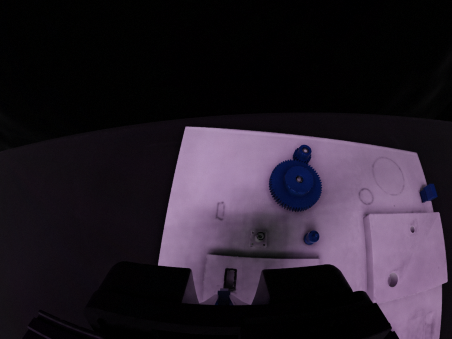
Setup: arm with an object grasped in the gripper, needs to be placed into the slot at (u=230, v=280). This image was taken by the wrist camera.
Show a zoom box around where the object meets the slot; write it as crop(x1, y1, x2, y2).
crop(160, 239, 260, 339)
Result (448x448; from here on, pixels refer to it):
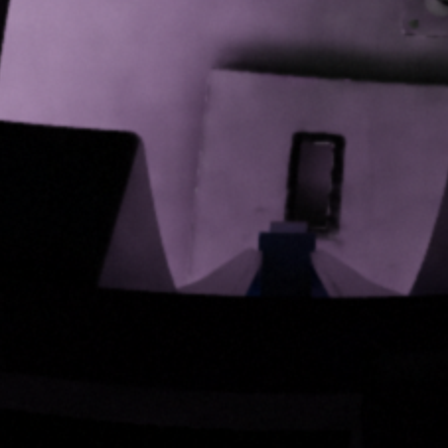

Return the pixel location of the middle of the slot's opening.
[314, 185]

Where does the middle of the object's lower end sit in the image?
[287, 269]

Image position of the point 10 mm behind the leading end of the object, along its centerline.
[286, 288]

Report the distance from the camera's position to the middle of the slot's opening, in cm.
21.7 cm

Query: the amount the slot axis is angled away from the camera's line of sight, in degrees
1°

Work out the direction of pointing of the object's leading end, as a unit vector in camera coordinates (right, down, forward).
[0.01, 0.26, 0.97]

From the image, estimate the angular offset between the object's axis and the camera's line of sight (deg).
19°

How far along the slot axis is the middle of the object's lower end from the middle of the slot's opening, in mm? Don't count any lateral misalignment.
Can't tell exactly when looking along the axis: roughly 21 to 44 mm. A look from the side would settle it.

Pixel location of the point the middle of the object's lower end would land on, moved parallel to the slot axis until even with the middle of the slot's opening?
[289, 252]

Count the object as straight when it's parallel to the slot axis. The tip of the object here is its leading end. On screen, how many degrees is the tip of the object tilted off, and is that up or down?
13°, up

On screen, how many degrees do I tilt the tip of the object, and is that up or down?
13°, down

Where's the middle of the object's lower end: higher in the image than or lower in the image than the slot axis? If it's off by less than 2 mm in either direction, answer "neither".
lower

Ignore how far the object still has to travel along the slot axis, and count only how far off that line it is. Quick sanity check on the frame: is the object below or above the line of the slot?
Below

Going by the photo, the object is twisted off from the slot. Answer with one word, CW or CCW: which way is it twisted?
CCW

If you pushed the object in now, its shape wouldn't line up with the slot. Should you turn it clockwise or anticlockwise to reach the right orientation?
Turn it clockwise.

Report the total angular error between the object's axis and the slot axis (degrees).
13°
